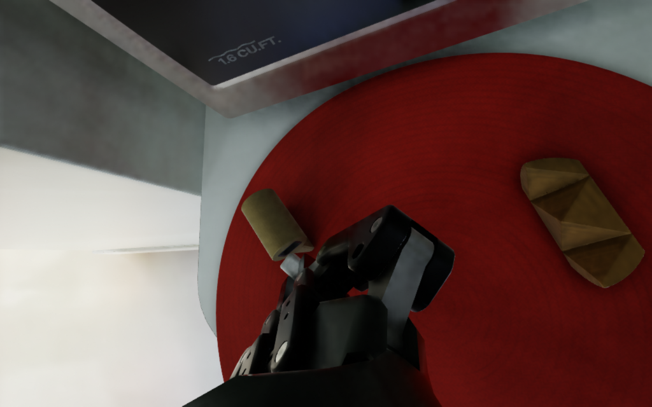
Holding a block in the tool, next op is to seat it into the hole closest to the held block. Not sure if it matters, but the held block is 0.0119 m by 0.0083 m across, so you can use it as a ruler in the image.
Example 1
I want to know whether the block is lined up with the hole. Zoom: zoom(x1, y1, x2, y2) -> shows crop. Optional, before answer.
zoom(230, 200, 330, 300)
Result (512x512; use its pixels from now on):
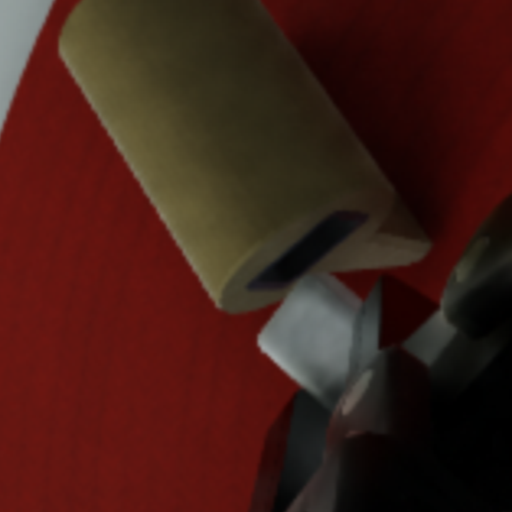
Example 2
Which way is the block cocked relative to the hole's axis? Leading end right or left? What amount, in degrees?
14° left
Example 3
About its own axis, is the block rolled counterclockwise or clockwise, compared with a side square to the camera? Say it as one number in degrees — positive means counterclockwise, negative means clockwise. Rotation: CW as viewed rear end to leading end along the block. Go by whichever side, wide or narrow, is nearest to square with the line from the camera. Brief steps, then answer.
Across its leading end, its midline runs from (263, 340) to (316, 268)
Square to the camera, that would run from (258, 339) to (320, 269)
So it's rolled about 17° counterclockwise
Answer: 17
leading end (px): (289, 304)
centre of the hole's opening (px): (308, 251)
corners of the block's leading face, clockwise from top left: (304, 269), (328, 267), (276, 338), (249, 342)
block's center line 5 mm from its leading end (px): (317, 329)
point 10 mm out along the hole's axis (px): (349, 312)
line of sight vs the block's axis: 73°
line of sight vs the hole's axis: 73°
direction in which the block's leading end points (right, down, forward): [-0.76, -0.58, 0.30]
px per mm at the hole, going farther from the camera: 2.2
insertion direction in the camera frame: [-0.57, -0.74, 0.35]
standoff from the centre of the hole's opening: 4.6 mm
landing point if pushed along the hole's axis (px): (271, 276)
